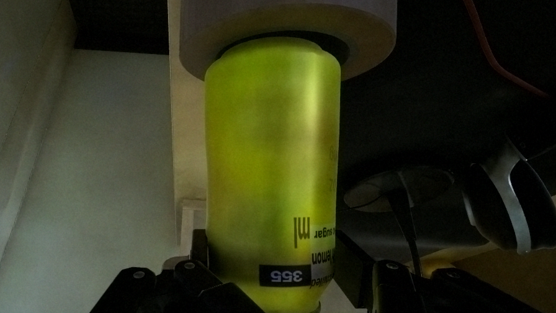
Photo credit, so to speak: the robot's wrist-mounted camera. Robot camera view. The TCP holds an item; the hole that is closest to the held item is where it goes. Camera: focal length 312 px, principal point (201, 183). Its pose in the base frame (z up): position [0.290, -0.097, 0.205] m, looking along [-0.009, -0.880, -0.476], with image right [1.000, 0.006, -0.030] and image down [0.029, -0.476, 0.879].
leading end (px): (270, 58)
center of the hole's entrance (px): (278, 62)
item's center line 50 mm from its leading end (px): (268, 157)
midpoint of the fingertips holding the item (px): (263, 241)
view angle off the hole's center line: 69°
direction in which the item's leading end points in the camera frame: [0.02, -1.00, -0.01]
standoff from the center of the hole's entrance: 0 mm
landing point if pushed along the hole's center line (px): (270, 58)
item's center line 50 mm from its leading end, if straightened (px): (267, 157)

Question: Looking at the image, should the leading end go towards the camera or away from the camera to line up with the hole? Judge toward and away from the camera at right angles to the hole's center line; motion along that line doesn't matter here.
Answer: away

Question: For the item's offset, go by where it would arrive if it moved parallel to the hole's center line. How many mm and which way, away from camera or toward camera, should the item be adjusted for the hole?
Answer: 6 mm away from the camera.

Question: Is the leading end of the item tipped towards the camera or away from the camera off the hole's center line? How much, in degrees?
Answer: towards, 1°

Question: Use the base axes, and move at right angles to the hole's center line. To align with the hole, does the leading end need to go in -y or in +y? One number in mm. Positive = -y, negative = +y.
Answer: +4

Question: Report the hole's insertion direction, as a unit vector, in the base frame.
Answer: [0.00, 0.47, -0.88]

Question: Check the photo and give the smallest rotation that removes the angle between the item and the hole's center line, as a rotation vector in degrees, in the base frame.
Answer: [-1, 0, 0]
